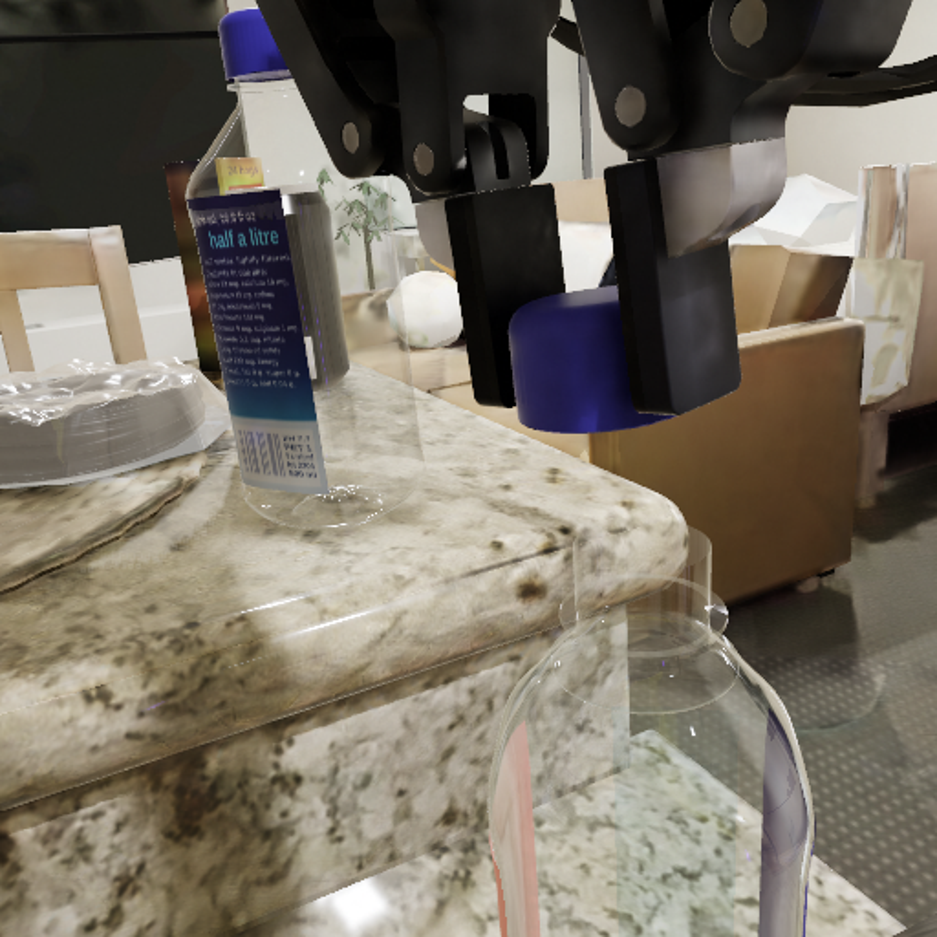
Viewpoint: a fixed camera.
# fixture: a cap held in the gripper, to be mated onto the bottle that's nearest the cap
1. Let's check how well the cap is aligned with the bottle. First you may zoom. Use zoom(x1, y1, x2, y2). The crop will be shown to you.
zoom(330, 240, 810, 720)
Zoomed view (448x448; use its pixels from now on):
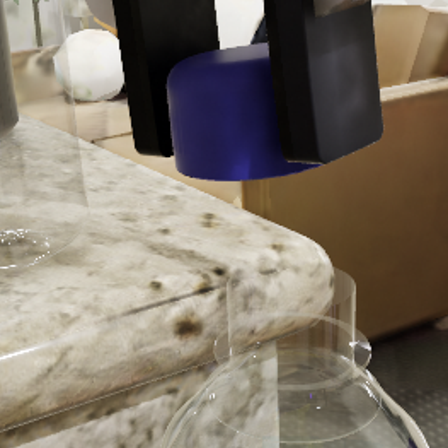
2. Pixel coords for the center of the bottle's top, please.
[289, 283]
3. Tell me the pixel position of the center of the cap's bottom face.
[257, 158]
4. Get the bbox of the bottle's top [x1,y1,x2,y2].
[227, 260, 354, 310]
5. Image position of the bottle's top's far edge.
[288, 259]
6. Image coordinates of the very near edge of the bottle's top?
[291, 311]
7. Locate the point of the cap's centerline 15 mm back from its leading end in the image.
[249, 79]
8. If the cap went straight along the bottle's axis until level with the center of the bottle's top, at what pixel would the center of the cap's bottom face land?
[261, 288]
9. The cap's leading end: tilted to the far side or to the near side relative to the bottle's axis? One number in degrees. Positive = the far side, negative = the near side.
-1.2
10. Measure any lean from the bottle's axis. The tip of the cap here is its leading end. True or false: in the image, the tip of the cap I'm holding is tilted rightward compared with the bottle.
True
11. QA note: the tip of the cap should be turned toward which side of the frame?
Left
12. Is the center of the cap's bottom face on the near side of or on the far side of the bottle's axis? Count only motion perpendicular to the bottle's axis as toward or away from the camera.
near side
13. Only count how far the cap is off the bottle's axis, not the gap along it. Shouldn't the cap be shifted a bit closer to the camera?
No
